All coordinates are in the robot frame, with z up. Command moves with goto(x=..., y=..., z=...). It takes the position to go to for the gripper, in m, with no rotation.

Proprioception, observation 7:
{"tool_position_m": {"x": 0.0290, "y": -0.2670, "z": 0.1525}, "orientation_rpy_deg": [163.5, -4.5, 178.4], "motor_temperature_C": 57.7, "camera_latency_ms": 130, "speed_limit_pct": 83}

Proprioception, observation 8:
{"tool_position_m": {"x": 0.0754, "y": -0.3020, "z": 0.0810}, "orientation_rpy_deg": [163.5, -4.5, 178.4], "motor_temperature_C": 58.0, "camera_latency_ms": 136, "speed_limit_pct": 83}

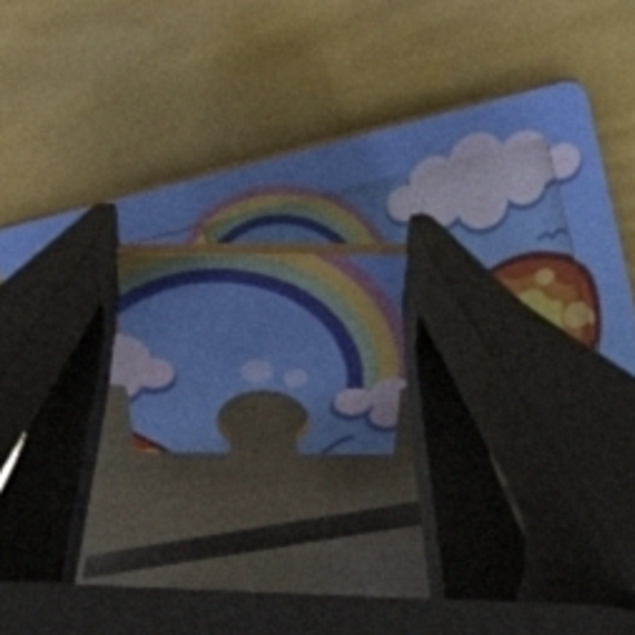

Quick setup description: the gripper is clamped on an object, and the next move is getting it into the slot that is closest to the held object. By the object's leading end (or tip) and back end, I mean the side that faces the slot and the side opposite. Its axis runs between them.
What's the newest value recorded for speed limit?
83%
